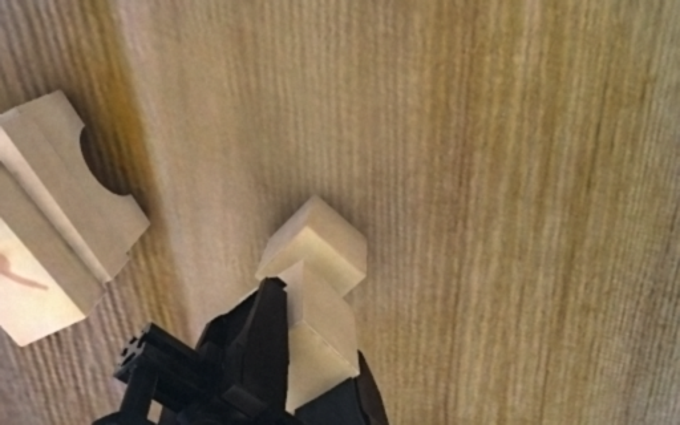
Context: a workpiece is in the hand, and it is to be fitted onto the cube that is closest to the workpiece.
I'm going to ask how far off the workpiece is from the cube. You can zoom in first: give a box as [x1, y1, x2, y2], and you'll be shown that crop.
[150, 155, 420, 425]
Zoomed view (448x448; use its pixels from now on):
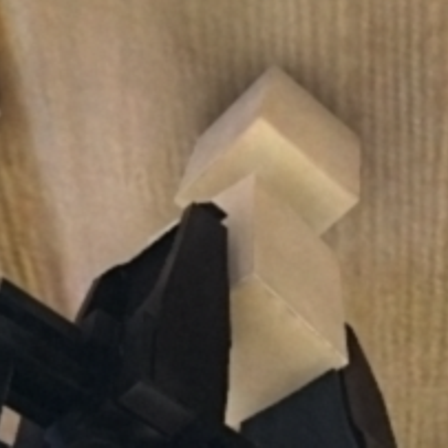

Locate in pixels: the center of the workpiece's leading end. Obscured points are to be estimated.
(243, 246)

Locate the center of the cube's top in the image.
(265, 201)

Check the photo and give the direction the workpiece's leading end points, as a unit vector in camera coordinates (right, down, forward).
[-0.06, -0.53, 0.85]

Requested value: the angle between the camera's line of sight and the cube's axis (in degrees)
32°

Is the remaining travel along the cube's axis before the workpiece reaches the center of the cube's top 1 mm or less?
no

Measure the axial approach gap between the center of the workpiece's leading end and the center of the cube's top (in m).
0.0123 m

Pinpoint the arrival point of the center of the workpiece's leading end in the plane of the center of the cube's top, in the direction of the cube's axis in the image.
(250, 214)

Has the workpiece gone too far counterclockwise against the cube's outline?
No

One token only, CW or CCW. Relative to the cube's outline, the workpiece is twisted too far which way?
CW

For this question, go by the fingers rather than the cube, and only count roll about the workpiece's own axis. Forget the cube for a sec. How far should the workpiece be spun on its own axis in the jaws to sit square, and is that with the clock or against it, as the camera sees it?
5 degrees against the clock

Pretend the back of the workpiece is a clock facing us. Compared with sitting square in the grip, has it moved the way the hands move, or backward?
It has moved the way the hands move, 5°.

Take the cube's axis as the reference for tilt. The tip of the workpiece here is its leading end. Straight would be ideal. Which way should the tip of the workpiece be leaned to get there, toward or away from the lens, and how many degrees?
Away from the lens, 6°

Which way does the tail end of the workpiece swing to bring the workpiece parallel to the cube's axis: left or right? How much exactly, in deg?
left, 8°

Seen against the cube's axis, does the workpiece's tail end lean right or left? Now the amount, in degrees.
right, 8°

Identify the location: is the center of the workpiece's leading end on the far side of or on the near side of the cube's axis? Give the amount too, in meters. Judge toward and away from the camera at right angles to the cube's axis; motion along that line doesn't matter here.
far side, 0.0041 m
